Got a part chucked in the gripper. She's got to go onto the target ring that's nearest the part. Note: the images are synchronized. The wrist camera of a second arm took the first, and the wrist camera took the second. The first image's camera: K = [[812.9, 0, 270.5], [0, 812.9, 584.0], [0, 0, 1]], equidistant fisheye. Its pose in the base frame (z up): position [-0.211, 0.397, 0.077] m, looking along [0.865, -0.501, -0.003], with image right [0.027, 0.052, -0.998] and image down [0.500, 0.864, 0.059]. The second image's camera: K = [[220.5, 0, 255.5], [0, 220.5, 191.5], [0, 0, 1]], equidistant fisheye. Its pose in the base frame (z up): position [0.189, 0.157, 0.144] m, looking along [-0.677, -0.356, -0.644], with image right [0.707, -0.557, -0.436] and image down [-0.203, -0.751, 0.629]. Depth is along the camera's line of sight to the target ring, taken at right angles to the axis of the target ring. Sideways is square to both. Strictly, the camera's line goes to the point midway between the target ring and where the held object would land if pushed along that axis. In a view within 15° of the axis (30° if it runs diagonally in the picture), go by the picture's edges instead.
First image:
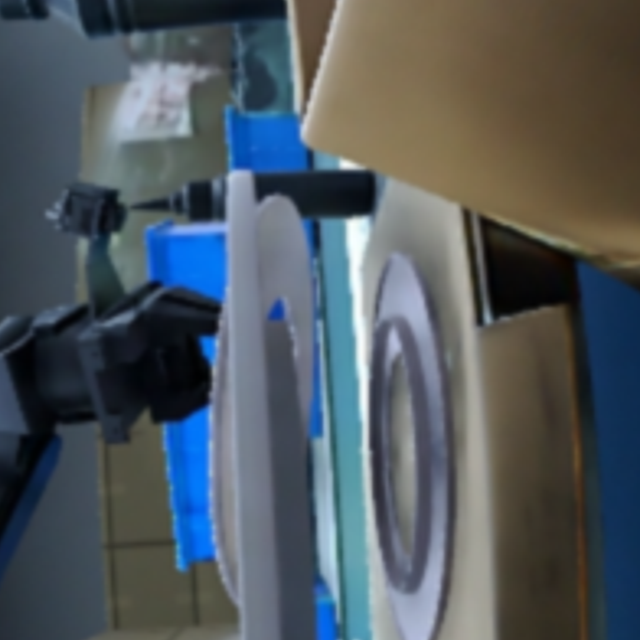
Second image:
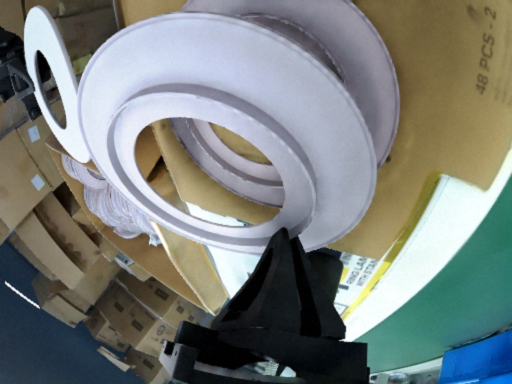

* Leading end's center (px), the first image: x=278, y=402
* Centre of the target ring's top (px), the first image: x=388, y=455
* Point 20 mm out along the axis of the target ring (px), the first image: x=347, y=456
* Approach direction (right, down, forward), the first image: [1.00, -0.06, 0.00]
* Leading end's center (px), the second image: x=204, y=183
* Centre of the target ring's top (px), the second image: x=250, y=111
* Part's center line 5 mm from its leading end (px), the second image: x=201, y=189
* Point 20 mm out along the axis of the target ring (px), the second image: x=236, y=123
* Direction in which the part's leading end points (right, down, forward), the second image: [0.23, -0.78, 0.59]
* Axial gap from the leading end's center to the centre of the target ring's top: 53 mm
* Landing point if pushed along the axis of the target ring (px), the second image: x=244, y=142
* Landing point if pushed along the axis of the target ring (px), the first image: x=387, y=397

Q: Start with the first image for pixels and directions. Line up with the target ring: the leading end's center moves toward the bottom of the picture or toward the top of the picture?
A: Down

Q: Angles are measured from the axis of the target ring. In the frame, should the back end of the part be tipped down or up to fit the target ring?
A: down

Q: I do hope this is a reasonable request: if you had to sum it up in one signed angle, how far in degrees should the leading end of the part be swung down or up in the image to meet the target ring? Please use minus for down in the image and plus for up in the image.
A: +7.9°

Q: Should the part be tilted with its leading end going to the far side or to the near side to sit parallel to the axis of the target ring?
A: Far side

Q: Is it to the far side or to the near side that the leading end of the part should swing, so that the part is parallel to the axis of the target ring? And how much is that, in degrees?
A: 13.0° to the far side

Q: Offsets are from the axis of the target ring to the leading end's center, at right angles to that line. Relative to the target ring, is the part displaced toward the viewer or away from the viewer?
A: Toward the viewer

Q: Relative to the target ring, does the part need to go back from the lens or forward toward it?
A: Back from the lens, 5 mm.
